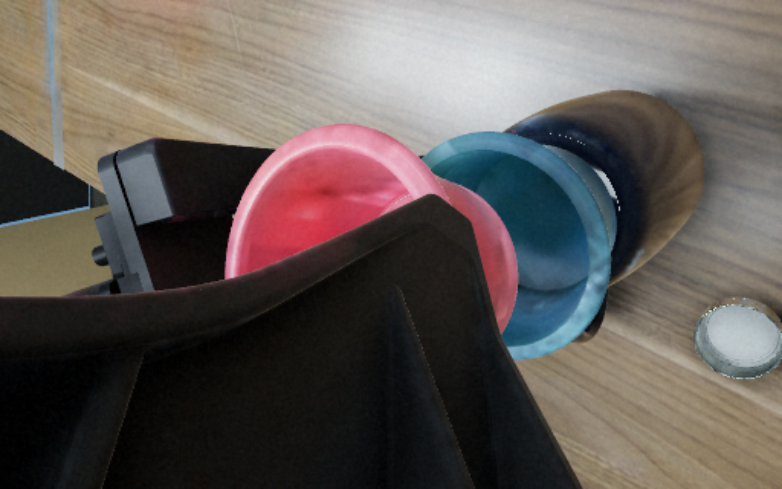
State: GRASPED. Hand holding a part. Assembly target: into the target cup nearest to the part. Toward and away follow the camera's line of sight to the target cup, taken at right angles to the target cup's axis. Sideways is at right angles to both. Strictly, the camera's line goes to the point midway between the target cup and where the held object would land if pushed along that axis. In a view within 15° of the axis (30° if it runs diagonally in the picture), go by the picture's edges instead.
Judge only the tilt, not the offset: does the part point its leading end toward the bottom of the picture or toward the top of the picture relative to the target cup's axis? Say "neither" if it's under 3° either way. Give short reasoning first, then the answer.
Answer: Leading end at (433, 274)
10 mm back along its center line: (414, 276)
If it were straight, that would be at (415, 285)
The difference has a component of 8.5 px toward the top of the picture
At about 3.68 px/mm, that's 8.5 / 3.68 = 2.3 mm
Its tail end leans asin(2.3 / 10) = 13° that way, so its leading end points toward the bottom of the picture
Answer: Down
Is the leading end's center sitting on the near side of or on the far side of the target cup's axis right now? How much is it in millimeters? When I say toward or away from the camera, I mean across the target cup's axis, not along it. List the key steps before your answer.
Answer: Leading end at (433, 274), target cup at (487, 251)
Gap along the axis ≈ 29.4 mm
Pushed straight in, it lands at (479, 248)
Its miss has a component of 5.0 px to the far side
Scale that way ≈ 2.7 px/mm
Offset = 5.0 / 2.7 = 1.9 mm
Answer: Far side, 1.9 mm
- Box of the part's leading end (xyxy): [361, 182, 520, 368]
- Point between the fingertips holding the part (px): (429, 218)
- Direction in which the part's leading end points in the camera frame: [0.59, 0.00, 0.81]
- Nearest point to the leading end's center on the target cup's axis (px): (442, 278)
